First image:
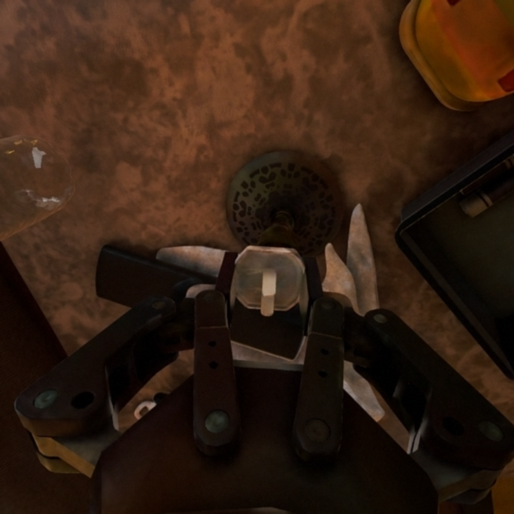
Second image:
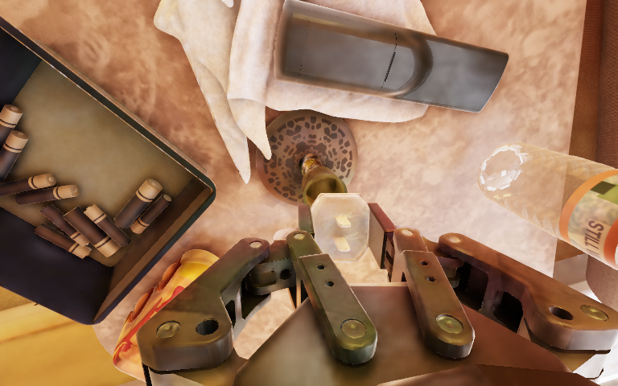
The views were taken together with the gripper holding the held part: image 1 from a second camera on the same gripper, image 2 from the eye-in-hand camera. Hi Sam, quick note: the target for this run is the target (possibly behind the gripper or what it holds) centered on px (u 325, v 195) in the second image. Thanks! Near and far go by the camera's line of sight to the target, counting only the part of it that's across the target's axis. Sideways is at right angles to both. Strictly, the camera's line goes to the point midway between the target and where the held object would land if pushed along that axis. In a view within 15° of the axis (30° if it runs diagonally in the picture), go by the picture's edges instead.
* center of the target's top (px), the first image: (276, 260)
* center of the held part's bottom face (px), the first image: (269, 277)
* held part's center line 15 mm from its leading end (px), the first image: (268, 299)
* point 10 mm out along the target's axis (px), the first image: (274, 269)
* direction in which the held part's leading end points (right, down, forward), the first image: [0.06, -0.63, 0.77]
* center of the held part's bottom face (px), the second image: (338, 227)
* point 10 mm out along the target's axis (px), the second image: (328, 202)
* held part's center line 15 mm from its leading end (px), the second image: (343, 235)
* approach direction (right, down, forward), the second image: [-0.14, -0.37, 0.92]
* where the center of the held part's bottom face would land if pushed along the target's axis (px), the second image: (327, 204)
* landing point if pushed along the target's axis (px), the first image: (273, 250)
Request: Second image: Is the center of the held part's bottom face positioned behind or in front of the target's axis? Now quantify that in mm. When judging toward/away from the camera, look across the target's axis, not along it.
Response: behind, 7 mm
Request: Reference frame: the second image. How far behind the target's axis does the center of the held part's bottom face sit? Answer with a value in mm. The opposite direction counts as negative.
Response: +7
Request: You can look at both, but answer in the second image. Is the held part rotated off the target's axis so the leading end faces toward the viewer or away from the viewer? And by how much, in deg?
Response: away, 13 degrees
